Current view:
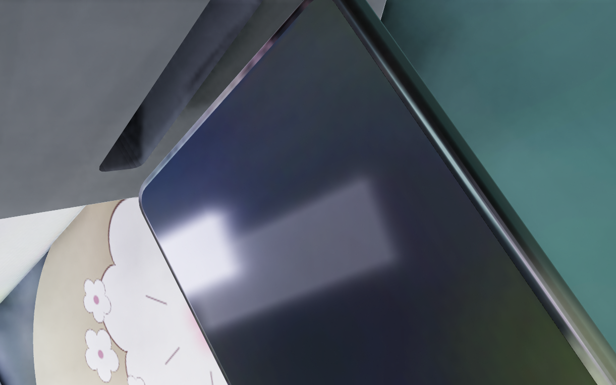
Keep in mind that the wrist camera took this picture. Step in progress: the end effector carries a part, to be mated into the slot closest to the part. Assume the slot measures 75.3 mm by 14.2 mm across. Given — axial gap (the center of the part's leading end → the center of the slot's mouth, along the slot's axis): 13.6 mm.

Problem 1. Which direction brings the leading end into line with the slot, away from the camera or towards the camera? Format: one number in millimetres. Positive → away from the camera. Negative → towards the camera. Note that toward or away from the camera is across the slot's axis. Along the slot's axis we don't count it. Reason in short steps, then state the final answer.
Leading end at (227, 99), slot at (191, 66)
Gap along the axis ≈ 13.6 mm
Pushed straight in, it lands at (195, 52)
Its miss has a component of 9.2 px towards the camera
Scale that way ≈ 2.51 px/mm
Offset = 9.2 / 2.51 = 3.7 mm
Answer: 3.7

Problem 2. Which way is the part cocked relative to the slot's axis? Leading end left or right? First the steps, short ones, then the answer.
Leading end at (227, 99)
50 mm back along its center line: (348, 305)
If it were straight, that would be at (362, 296)
The difference has a component of 16.6 px left
At about 5.26 px/mm, that's 16.6 / 5.26 = 3.2 mm
Its rear end leans asin(3.2 / 50) = 4° that way, so its leading end points right
Answer: right

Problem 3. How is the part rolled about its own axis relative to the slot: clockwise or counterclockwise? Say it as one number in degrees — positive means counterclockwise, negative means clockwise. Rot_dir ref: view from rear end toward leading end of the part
-2

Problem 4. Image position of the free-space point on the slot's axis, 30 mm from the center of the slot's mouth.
(261, 171)

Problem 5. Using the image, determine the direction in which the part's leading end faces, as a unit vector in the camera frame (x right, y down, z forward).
[-0.49, -0.83, 0.27]
